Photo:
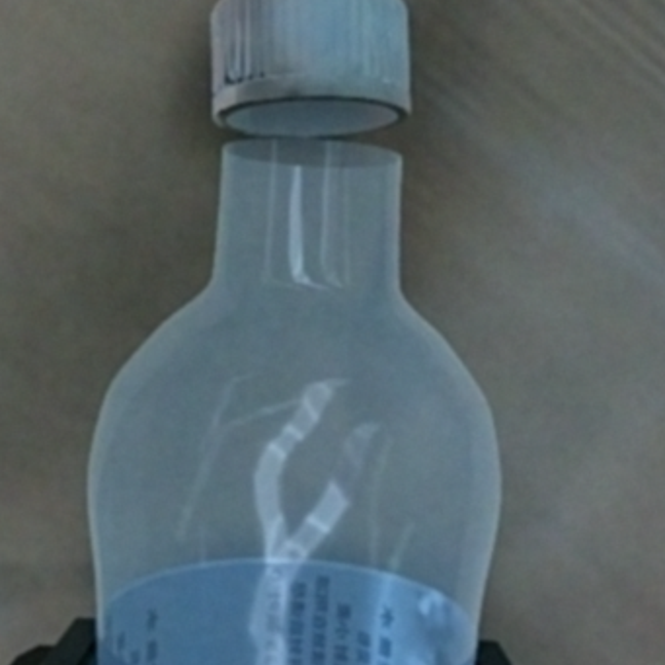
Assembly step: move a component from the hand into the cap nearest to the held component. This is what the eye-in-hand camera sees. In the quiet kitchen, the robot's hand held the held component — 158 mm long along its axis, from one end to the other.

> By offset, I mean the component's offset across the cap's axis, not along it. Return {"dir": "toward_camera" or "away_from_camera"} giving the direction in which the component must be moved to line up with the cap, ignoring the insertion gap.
{"dir": "away_from_camera"}
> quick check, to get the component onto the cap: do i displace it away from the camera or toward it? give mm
away from the camera, 15 mm
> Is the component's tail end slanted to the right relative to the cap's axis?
no
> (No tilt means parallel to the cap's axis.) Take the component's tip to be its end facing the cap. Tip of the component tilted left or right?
Right
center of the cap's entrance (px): (312, 119)
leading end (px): (312, 153)
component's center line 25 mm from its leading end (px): (303, 328)
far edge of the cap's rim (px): (312, 135)
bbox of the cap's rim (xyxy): [227, 99, 397, 135]
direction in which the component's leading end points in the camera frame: [0.05, -0.99, -0.11]
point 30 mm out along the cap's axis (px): (317, 307)
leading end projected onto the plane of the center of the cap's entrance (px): (311, 96)
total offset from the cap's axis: 15 mm
